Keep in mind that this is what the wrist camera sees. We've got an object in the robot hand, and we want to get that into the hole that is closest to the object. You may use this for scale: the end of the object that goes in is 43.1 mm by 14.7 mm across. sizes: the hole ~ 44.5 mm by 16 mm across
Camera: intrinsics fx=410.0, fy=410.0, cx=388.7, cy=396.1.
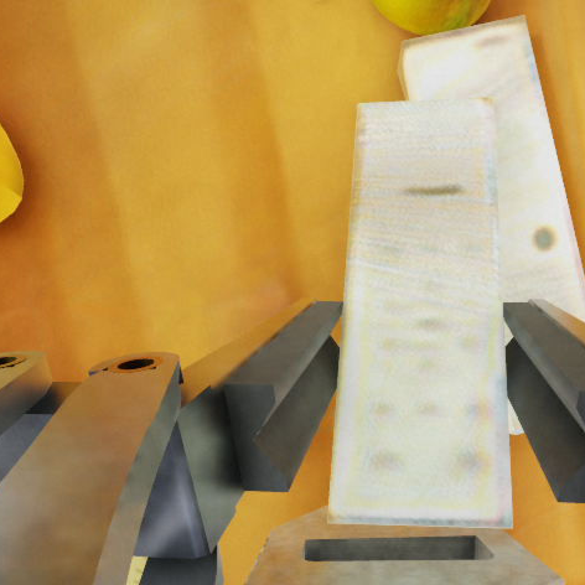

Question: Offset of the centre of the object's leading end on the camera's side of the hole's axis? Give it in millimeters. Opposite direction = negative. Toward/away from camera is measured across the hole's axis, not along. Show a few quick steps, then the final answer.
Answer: Leading end at (417, 527), hole at (396, 548)
Gap along the axis ≈ 5.4 mm
Pushed straight in, it lands at (417, 549)
Its miss has a component of 0.1 px closer to the camera
Scale that way ≈ 1.54 px/mm
Offset = 0.1 / 1.54 = 0.1 mm
Final answer: 0.1
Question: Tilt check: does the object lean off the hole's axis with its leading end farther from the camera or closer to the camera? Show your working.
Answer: If it were straight, the object would be seen about 73° from end-on
It's seen about 91° from end-on
Its rear end leans 91 - 73 = 18° farther from the camera, so its leading end points closer to the camera
Final answer: closer
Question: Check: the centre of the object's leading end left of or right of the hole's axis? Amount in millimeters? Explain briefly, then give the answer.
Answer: Leading end at (417, 527), hole at (396, 548)
Gap along the axis ≈ 5.4 mm
Pushed straight in, it lands at (417, 549)
Its miss has a component of 20.7 px right
Scale that way ≈ 4.18 px/mm
Offset = 20.7 / 4.18 = 5.0 mm
Final answer: 5.0 mm right
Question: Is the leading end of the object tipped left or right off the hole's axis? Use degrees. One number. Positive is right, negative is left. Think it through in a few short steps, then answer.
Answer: Leading end at (417, 527)
50 mm back along its center line: (421, 338)
If it were straight, that would be at (421, 318)
The difference has a component of 2.0 px right
At about 3.88 px/mm, that's 2.0 / 3.88 = 0.5 mm
Its rear end leans asin(0.5 / 50) = 1° that way, so its leading end points left
Final answer: -1
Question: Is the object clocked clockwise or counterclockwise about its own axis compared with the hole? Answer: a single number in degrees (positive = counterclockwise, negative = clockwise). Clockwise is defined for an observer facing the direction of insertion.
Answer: -10
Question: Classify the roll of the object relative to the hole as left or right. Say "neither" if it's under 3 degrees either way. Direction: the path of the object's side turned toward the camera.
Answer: left
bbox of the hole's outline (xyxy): [301, 535, 491, 561]
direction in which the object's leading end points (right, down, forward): [-0.04, 0.95, -0.31]
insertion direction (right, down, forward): [-0.02, 1.00, 0.00]
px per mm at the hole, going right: 4.2
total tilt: 18 degrees
